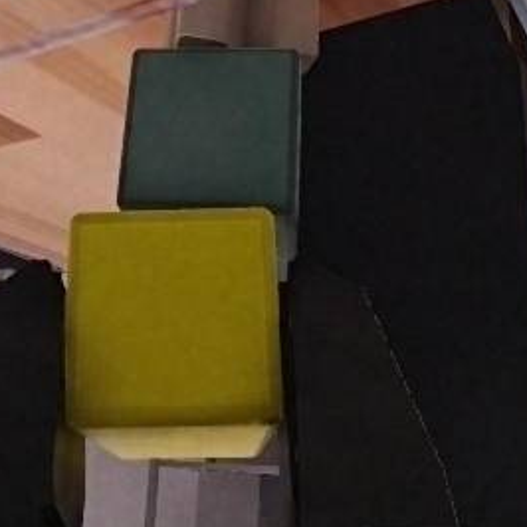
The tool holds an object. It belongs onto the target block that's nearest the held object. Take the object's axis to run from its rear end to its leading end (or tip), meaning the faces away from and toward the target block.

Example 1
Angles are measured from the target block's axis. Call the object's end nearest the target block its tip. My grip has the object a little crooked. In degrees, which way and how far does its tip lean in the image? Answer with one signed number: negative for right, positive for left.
5°
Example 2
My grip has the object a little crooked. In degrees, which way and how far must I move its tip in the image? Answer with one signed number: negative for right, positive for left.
-5°
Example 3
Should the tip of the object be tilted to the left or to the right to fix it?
The tip should be tilted to the right.
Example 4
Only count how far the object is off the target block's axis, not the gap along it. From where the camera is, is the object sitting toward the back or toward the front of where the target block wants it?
front
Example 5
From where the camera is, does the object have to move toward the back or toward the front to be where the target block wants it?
back
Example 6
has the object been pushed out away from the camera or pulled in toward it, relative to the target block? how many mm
pulled in toward the camera, 2 mm
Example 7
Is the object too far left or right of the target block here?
left
